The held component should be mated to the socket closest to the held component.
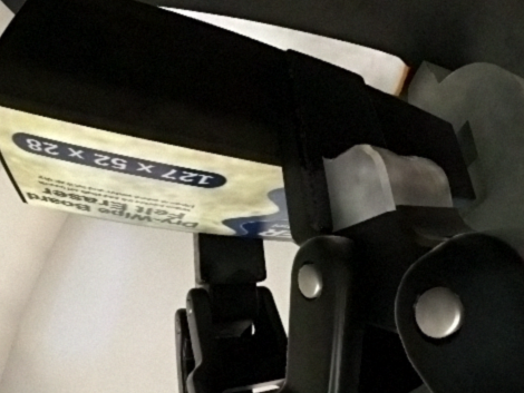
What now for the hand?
Tilt the held component's back end 27° away from the camera, pivoting on its leading end. Roll it 5° counterclockwise, as seen from its back end. Move the held component 2.7 mm away from the camera. Then push it straight in.

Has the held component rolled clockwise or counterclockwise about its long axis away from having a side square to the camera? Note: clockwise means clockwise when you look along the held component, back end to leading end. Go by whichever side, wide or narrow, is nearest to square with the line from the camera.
Counterclockwise
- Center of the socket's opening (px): [436, 197]
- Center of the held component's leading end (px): [410, 189]
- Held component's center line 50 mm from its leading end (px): [303, 168]
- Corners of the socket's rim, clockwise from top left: [467, 119], [489, 197], [404, 263], [402, 197]
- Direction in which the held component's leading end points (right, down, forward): [0.85, 0.20, 0.49]
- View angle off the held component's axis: 38°
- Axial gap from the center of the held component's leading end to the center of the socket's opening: 14.2 mm
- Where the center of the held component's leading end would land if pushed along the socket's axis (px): [440, 197]
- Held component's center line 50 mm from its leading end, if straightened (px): [284, 158]
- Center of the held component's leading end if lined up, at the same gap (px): [407, 190]
